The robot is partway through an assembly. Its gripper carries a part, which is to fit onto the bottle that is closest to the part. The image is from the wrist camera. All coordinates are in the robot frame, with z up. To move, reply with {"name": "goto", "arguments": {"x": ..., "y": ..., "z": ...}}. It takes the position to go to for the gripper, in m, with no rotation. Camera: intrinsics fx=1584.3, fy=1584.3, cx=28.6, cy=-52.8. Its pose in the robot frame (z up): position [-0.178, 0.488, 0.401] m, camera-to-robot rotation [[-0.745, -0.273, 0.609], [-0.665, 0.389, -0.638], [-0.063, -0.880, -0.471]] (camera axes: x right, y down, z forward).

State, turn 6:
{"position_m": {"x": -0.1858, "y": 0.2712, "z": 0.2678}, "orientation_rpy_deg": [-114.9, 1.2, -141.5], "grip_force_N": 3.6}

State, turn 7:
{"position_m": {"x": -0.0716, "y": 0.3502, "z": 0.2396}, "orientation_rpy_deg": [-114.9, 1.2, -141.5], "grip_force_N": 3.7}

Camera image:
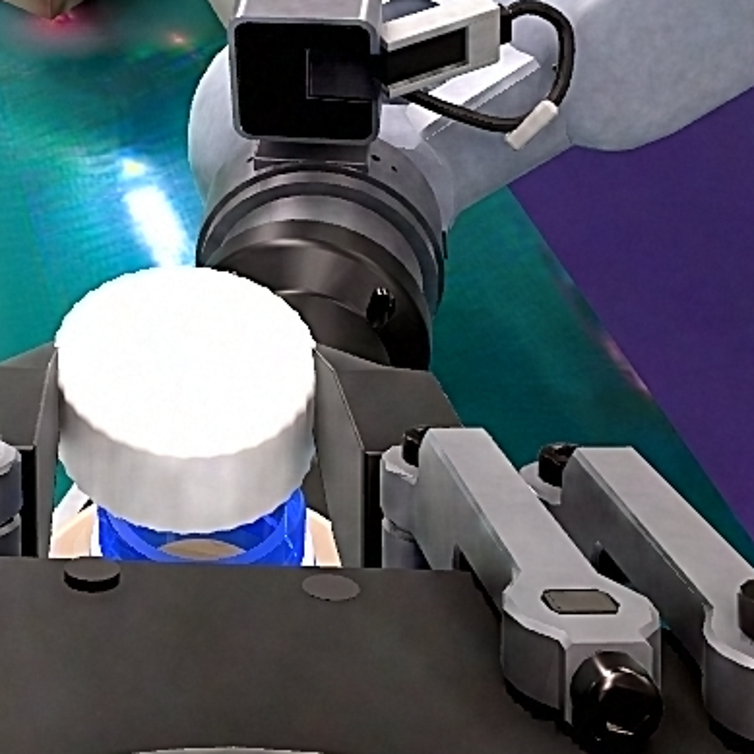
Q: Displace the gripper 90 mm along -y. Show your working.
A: Now at {"x": -0.0716, "y": 0.3502, "z": 0.2396}
Move by {"x": 0.0000, "y": -0.0900, "z": 0.0000}
x: -0.0716 + 0.0000 = -0.0716
y: 0.3502 - 0.0900 = 0.2602
z: 0.2396 + 0.0000 = 0.2396
Answer: {"name": "goto", "arguments": {"x": -0.0716, "y": 0.2602, "z": 0.2396}}
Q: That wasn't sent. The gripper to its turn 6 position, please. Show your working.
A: Now at {"x": -0.0716, "y": 0.3502, "z": 0.2396}
Move by {"x": -0.1142, "y": -0.0790, "z": 0.0282}
x: -0.0716 - 0.1142 = -0.1858
y: 0.3502 - 0.0790 = 0.2712
z: 0.2396 + 0.0282 = 0.2678
Answer: {"name": "goto", "arguments": {"x": -0.1858, "y": 0.2712, "z": 0.2678}}
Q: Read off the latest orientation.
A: [-114.9, 1.2, -141.5]
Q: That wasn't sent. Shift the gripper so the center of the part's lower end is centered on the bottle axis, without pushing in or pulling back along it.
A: {"name": "goto", "arguments": {"x": -0.0682, "y": 0.3419, "z": 0.2396}}
